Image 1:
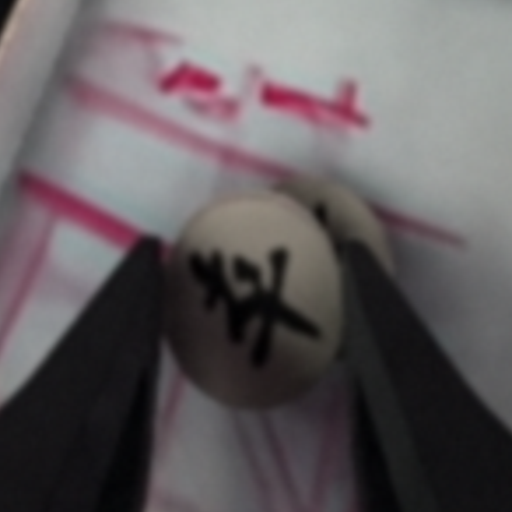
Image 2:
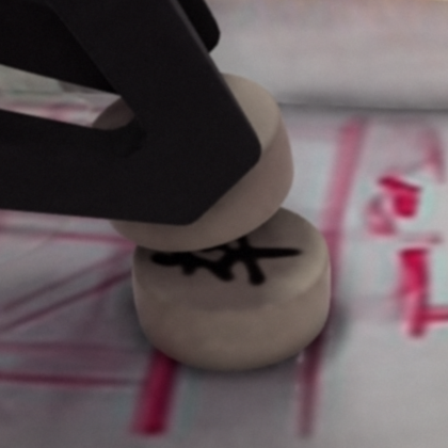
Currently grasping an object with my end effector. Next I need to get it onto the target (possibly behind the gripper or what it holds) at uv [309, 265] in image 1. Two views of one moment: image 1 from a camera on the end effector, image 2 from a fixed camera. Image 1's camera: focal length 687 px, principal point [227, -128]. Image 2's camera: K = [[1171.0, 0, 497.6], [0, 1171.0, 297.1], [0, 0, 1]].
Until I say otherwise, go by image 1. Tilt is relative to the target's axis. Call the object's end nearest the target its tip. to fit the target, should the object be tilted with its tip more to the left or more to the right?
right
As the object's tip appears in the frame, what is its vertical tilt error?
Tip tilted up
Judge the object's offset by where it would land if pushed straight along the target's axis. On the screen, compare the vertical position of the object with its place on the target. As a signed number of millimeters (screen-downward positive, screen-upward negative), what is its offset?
+2.2 mm
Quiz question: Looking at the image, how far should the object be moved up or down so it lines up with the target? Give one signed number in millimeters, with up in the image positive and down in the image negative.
+2.2 mm
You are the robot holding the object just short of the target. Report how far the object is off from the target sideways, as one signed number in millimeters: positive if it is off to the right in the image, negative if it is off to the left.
-8.8 mm
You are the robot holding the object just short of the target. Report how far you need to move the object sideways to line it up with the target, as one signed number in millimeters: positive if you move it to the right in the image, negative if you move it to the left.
+8.8 mm
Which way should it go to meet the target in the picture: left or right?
Right
